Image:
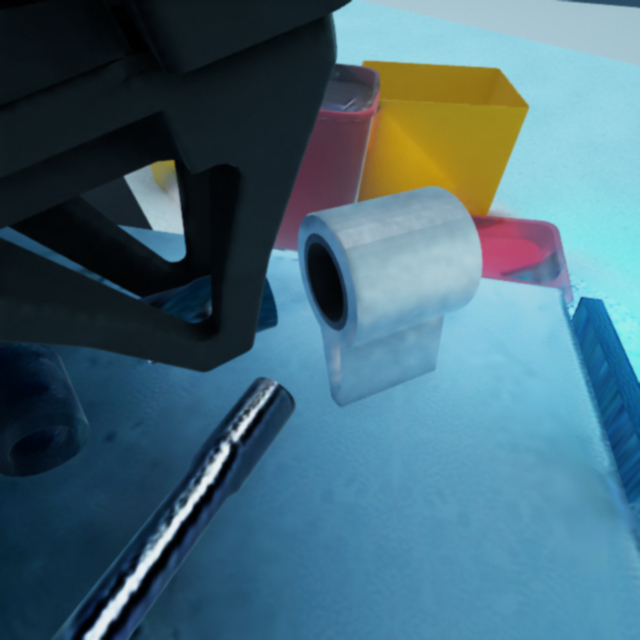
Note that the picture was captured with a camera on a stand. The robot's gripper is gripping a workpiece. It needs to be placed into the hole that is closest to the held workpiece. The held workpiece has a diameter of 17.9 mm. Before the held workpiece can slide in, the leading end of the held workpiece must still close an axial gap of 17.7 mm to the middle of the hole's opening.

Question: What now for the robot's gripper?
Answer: It's lined up and straight, so push it straight in.
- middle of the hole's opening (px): (324, 282)
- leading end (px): (265, 294)
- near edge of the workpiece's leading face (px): (272, 292)
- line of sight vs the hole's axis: 69 deg
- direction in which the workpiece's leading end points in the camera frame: [0.90, -0.31, 0.30]
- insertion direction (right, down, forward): [0.90, -0.29, 0.32]
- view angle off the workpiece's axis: 78 deg
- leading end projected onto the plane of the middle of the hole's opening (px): (325, 277)
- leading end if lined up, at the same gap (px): (265, 299)
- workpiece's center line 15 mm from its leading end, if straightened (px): (210, 310)
